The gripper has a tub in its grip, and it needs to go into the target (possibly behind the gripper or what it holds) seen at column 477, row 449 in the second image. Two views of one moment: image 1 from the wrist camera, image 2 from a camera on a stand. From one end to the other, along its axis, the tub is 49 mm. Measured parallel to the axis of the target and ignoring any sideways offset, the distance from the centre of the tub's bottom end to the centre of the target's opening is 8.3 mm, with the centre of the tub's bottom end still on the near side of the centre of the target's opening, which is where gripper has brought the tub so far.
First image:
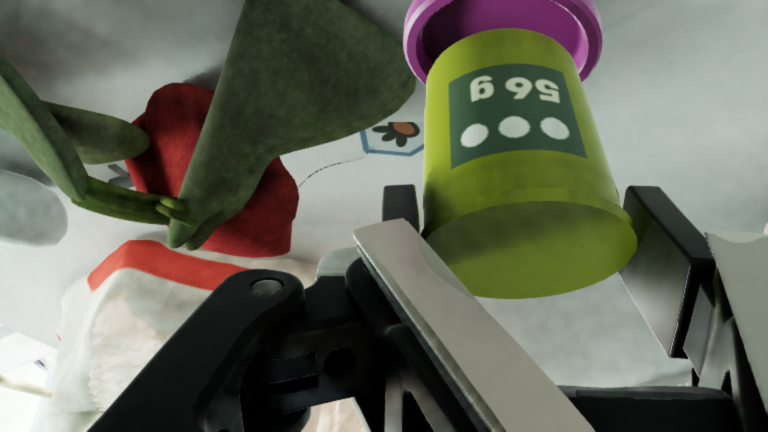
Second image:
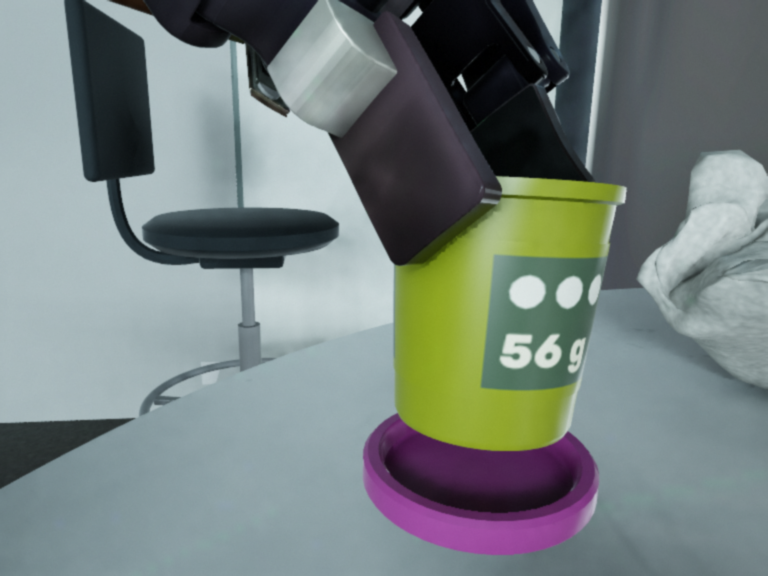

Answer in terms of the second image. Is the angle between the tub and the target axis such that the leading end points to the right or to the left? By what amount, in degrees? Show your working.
Leading end at [479, 414]
30 mm back along its center line: [491, 277]
If it were straight, that would be at [487, 279]
The difference has a component of 3.7 px to the right
At about 4.95 px/mm, that's 3.7 / 4.95 = 0.7 mm
Its back end leans asin(0.7 / 30) = 1° that way, so its leading end points to the left
Answer: left, 1 degree
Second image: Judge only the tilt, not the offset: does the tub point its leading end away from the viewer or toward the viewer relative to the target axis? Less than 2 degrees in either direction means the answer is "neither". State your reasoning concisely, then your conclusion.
If it were straight, the tub would be seen about 63° from end-on
It's seen about 69° from end-on
Its back end leans 69 - 63 = 6° away from the viewer, so its leading end points toward the viewer
Answer: toward
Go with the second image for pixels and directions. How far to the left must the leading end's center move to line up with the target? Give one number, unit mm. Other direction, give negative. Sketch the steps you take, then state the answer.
Leading end at [479, 414], target at [477, 449]
Gap along the axis ≈ 8.3 mm
Pushed straight in, it lands at [477, 449]
Its miss has a component of 0.4 px to the right
Scale that way ≈ 4.63 px/mm
Offset = 0.4 / 4.63 = 0.1 mm
Answer: 0.1
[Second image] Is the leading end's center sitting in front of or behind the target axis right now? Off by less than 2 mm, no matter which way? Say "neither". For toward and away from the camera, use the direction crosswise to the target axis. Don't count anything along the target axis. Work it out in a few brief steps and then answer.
The second image: leading end at [479, 414], target at [477, 449]
The first image: leading end at [500, 79], target at [500, 53]
Let g be the gap along the axis, d the offset away from the second image's camera, and s the offset to the right in the second image
s ≈ 0.1 mm
In the second image it looks 7.3 mm out along the axis: 0.87 g + 0.5 d = 7.3
In the first image it looks 0.2 mm across the axis (right is positive): 0.92 d + 0.38 s = 0.2
Solving: g = 8.3 mm, d = 0.2 mm
Answer: neither
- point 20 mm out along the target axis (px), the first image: [497, 117]
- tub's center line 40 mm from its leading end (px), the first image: [513, 218]
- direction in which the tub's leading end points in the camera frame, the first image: [0.00, -0.87, 0.50]
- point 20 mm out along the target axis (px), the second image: [482, 364]
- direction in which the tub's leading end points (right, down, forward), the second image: [-0.05, 0.99, 0.15]
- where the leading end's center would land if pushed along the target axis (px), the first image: [501, 53]
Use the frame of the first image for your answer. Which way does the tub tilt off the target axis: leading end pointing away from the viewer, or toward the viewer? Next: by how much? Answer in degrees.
away, 1 degree
